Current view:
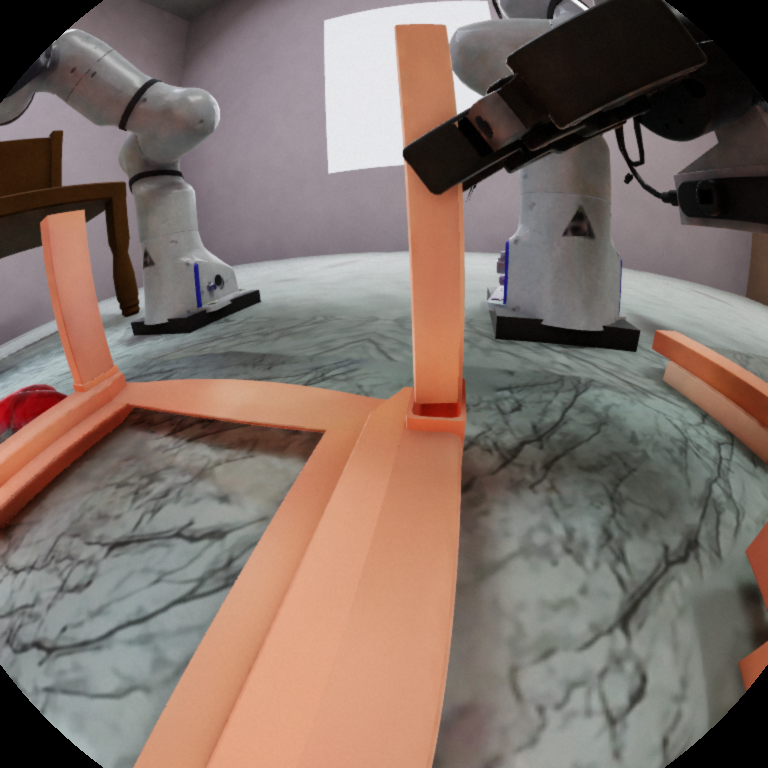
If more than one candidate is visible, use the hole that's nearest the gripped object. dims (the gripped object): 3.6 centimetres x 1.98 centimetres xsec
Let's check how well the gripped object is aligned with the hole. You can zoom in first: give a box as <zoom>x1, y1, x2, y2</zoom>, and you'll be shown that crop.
<zoom>290, 150, 600, 460</zoom>
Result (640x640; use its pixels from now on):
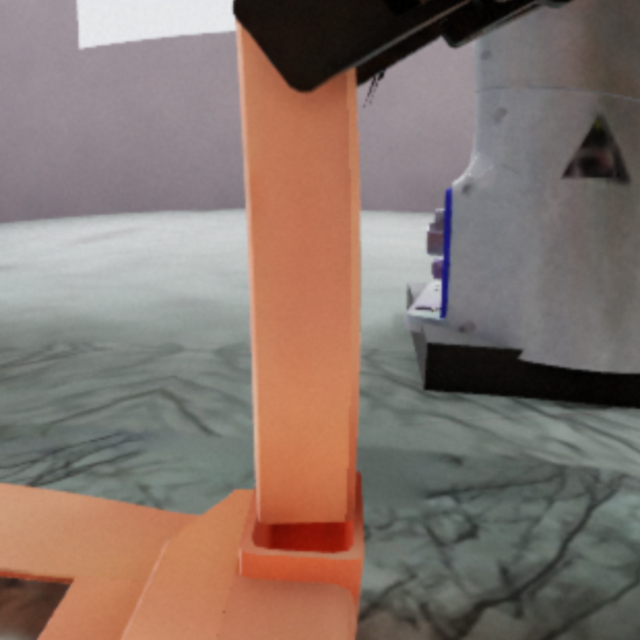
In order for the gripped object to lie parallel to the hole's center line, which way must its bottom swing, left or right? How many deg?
Left, 1°
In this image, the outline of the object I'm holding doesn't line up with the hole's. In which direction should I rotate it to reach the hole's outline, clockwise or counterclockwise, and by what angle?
Clockwise, 8°.
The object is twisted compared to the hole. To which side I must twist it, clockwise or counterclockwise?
Clockwise
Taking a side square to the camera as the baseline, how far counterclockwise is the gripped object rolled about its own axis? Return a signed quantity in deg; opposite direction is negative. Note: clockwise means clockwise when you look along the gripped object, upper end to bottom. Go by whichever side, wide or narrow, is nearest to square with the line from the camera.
+5
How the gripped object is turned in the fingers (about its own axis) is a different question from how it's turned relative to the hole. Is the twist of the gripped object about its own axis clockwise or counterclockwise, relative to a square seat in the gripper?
Counterclockwise
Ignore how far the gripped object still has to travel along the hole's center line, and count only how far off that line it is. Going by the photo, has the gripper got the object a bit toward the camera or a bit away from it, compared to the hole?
A bit away from the camera, 10.4 mm.
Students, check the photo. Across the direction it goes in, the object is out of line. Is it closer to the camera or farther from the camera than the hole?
Farther
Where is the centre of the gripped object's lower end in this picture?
(299, 483)
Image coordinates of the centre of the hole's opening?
(306, 506)
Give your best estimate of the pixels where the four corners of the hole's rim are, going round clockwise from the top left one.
(267, 468), (353, 472), (354, 554), (247, 548)
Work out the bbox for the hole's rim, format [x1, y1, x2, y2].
[247, 468, 354, 554]
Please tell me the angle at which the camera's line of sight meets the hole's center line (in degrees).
62°
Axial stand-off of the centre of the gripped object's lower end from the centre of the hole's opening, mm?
0.2 mm
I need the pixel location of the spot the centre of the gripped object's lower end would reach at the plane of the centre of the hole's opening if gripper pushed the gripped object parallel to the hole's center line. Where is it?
(299, 484)
